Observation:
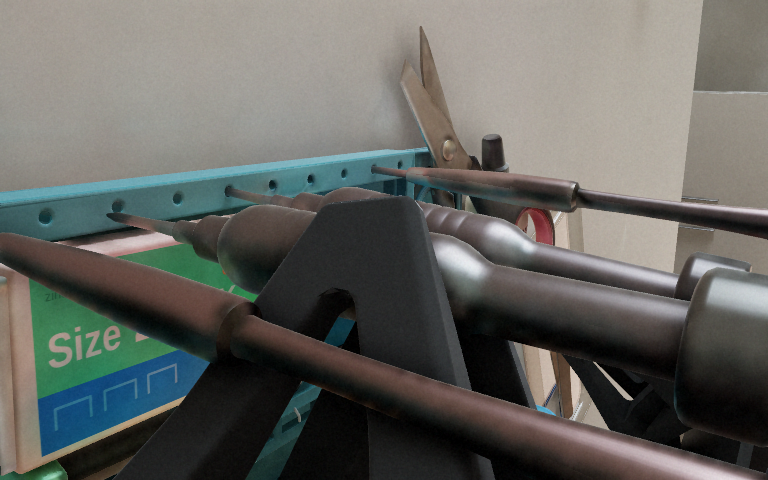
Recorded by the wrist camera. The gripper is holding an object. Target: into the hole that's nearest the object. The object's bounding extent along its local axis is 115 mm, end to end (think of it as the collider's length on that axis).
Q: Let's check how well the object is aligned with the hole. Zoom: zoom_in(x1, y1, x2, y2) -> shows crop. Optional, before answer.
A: zoom_in(30, 110, 230, 310)
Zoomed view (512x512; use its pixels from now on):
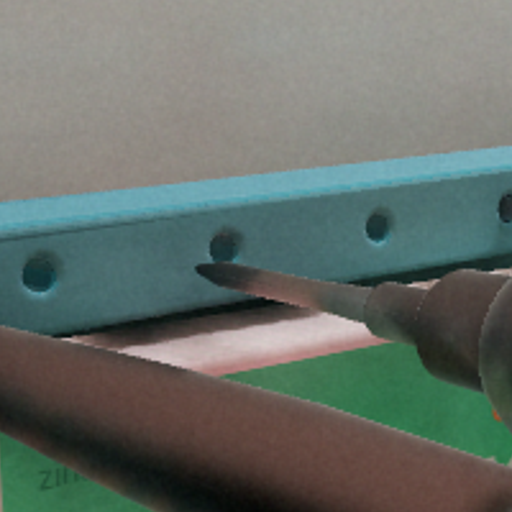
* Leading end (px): (198, 268)
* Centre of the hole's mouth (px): (226, 249)
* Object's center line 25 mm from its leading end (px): (427, 319)
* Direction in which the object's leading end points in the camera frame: [-0.83, -0.16, 0.53]
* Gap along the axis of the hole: 1.3 mm
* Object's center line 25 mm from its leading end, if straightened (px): (429, 311)
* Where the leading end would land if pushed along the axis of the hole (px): (188, 266)
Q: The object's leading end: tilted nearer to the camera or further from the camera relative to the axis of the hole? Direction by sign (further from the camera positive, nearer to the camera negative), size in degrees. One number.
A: 0
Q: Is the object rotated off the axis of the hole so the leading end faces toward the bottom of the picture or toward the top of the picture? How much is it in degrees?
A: Up, 1 deg
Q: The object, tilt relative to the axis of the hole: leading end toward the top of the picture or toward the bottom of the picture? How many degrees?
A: Up, 1 deg
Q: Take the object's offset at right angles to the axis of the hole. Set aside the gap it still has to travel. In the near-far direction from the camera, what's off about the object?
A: It's too near the camera.
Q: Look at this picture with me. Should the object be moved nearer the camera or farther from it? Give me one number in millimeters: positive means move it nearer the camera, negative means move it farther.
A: -3.0 mm
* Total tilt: 1 deg
